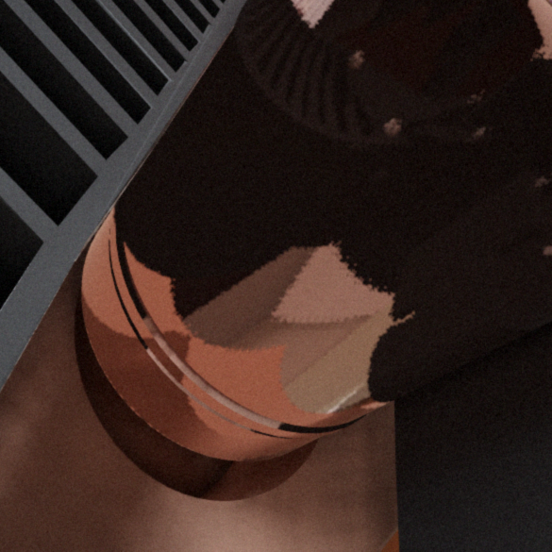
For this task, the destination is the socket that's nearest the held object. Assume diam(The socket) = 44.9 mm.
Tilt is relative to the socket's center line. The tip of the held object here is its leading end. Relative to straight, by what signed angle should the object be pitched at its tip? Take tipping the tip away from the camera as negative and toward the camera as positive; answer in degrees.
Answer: -4°
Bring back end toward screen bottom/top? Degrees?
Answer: Toward screen bottom, 7°
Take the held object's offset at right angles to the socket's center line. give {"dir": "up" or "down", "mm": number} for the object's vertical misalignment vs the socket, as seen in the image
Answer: {"dir": "up", "mm": 3}
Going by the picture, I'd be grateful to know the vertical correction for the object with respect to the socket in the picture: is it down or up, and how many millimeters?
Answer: Down, 3 mm
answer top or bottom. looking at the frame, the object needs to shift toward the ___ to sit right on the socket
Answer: bottom
